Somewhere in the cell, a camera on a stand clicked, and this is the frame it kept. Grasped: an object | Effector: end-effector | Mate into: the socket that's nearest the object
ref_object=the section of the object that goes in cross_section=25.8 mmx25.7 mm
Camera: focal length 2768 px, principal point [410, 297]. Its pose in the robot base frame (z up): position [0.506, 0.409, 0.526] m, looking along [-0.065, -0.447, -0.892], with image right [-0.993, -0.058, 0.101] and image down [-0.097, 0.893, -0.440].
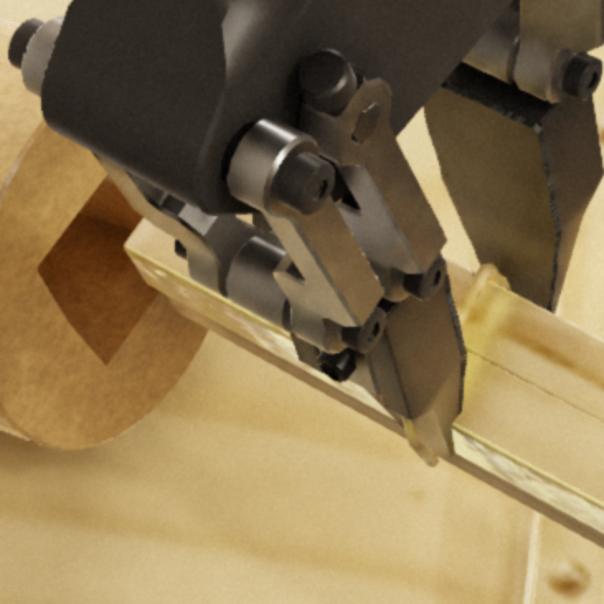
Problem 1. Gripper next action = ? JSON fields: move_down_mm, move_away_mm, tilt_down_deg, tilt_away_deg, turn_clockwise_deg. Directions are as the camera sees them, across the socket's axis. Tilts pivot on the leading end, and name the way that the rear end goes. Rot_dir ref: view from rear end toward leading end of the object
{"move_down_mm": 9.6, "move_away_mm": -5.2, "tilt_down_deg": -10, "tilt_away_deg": -7, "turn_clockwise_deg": 8}
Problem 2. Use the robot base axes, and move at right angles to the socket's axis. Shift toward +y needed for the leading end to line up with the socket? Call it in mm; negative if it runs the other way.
9.7
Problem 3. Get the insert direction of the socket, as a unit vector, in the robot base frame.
[0.80, -0.41, -0.43]
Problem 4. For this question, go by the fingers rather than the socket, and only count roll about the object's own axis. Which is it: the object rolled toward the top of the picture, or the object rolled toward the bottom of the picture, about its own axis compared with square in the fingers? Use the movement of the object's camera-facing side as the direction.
down
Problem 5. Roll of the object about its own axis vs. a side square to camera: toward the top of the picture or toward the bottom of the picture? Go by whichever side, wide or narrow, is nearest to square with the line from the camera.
up
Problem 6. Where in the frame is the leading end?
[189, 219]
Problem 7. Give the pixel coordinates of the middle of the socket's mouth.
[116, 258]
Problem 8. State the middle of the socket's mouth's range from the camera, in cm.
44.7 cm
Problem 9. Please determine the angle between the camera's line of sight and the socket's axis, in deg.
53
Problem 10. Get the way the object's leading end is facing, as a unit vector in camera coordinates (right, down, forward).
[-0.81, -0.43, 0.40]
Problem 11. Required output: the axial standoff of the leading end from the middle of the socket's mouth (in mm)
7.6
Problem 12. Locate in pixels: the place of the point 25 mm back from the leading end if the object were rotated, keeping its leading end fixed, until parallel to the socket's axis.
[314, 257]
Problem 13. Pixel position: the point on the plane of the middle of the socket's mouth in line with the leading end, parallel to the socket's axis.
[153, 207]
